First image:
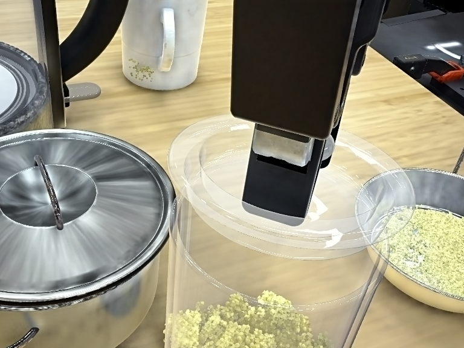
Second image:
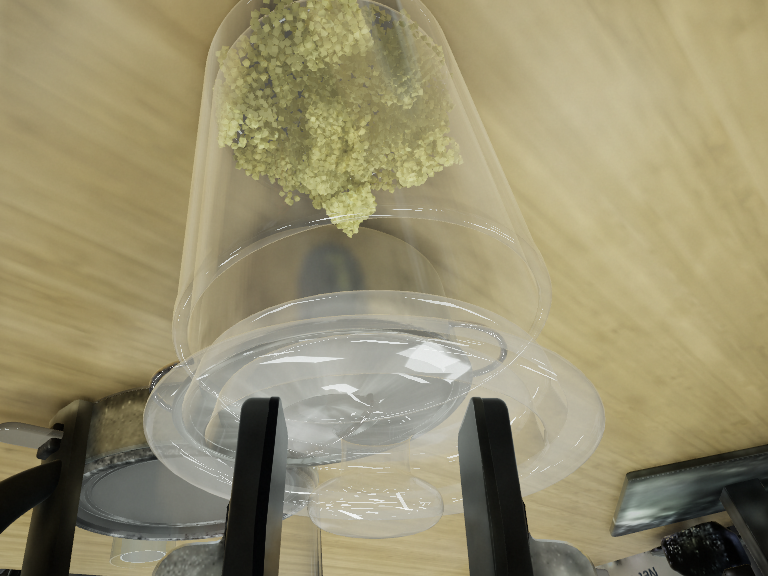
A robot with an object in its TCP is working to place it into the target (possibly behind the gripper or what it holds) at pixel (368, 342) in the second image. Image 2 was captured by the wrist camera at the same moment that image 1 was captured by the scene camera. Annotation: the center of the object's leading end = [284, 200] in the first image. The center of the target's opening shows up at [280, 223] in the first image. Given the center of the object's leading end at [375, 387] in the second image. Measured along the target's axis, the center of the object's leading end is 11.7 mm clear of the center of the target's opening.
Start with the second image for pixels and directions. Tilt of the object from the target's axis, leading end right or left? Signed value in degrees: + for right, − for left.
7
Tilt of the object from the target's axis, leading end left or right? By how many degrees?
7° right
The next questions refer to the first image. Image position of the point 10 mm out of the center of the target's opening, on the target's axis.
[284, 203]
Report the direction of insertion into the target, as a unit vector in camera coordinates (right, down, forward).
[-0.12, 0.79, 0.60]
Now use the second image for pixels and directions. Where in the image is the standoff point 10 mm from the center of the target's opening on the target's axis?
[374, 380]
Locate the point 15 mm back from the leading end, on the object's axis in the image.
[375, 453]
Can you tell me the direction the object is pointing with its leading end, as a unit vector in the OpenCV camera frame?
[-0.01, -0.80, 0.60]
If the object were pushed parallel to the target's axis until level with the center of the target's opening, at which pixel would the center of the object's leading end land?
[368, 343]
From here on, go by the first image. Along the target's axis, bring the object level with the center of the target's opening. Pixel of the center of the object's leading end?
[279, 222]
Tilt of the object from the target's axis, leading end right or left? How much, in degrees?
0°
